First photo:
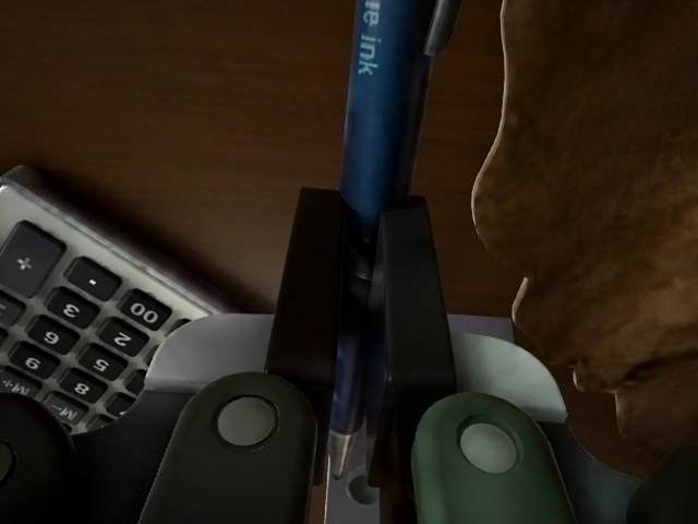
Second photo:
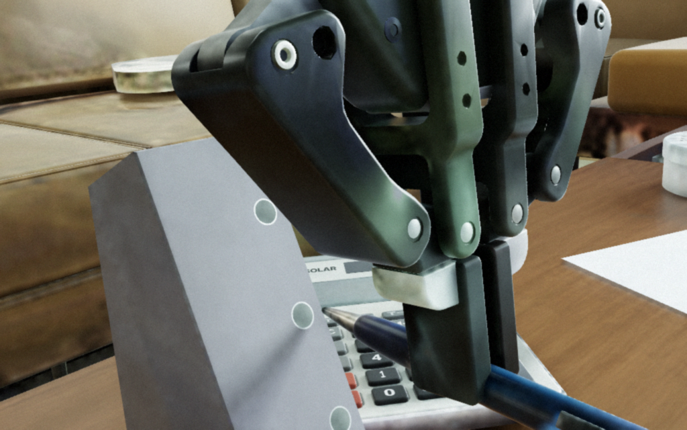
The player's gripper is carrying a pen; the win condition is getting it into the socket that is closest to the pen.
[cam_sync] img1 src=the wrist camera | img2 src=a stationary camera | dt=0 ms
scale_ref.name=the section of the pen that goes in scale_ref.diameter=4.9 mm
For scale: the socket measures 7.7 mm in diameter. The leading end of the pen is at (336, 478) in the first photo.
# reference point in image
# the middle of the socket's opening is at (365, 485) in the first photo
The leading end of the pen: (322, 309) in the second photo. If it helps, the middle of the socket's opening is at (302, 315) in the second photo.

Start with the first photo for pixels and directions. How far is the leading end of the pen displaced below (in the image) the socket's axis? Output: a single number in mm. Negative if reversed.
-0.9

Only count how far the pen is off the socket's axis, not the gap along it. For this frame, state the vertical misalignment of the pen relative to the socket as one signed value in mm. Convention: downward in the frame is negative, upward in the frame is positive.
+0.9 mm

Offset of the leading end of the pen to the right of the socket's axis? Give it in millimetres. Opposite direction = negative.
-6.3

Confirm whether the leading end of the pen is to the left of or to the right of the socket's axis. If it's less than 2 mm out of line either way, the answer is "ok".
Left

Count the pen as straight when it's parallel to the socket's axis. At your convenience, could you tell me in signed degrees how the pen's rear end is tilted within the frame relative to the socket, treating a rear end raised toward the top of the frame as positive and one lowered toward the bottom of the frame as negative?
+27°

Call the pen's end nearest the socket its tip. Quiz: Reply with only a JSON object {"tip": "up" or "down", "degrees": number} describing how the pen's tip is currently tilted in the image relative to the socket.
{"tip": "down", "degrees": 27}

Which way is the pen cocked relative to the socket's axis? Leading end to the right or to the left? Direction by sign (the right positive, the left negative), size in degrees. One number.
-4

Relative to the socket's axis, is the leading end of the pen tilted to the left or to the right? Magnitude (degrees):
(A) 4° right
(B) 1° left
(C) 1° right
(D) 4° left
D
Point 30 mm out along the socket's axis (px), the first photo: (376, 453)
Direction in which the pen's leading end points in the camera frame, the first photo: [-0.10, 0.86, 0.50]
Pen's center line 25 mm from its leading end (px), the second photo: (380, 334)
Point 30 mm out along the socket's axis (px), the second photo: (365, 298)
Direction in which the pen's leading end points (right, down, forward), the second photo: [-0.69, -0.21, 0.69]
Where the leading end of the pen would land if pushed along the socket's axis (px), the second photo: (317, 310)
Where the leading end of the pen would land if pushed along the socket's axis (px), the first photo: (336, 480)
